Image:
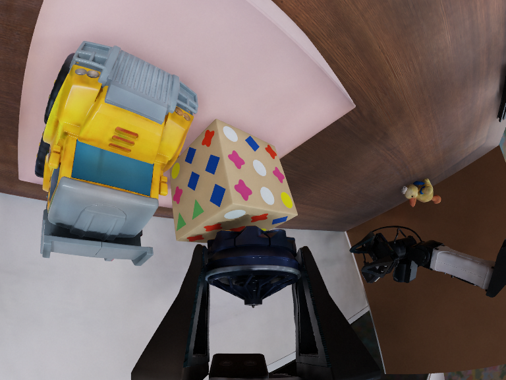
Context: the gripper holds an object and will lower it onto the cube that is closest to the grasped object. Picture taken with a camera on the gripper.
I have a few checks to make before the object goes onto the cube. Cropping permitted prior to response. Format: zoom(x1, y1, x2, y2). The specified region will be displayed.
zoom(100, 50, 370, 320)
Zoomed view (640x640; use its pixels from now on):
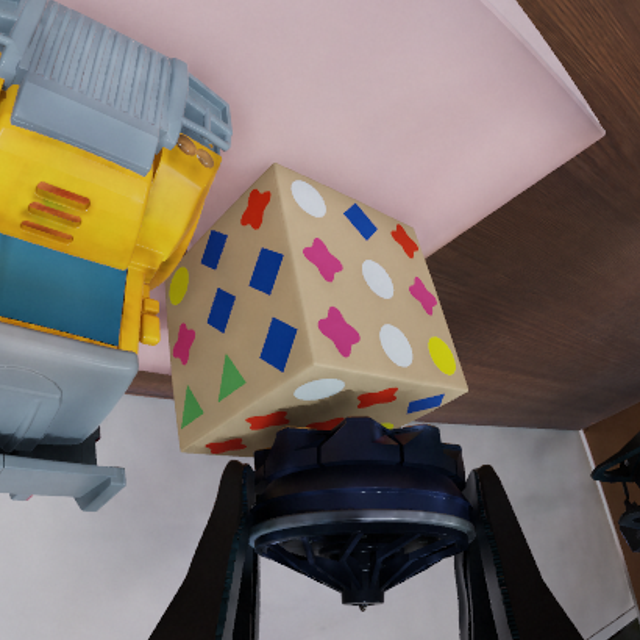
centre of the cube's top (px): [326, 427]
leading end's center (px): [357, 451]
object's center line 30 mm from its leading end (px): [360, 575]
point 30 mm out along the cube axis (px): [351, 541]
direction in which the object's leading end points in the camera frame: [-0.02, -0.85, 0.52]
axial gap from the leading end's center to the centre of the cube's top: 10 mm
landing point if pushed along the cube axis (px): [348, 413]
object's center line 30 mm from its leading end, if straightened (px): [387, 573]
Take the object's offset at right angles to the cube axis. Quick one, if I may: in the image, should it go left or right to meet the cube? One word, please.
left
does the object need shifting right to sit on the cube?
no
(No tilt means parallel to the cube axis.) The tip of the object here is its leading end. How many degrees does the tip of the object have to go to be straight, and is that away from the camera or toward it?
6°, toward the camera
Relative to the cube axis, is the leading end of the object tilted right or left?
right
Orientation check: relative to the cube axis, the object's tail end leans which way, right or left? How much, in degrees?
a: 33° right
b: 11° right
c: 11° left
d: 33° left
c
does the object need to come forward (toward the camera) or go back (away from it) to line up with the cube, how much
back, 7 mm
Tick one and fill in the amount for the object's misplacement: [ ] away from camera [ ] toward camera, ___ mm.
Toward camera, 7 mm
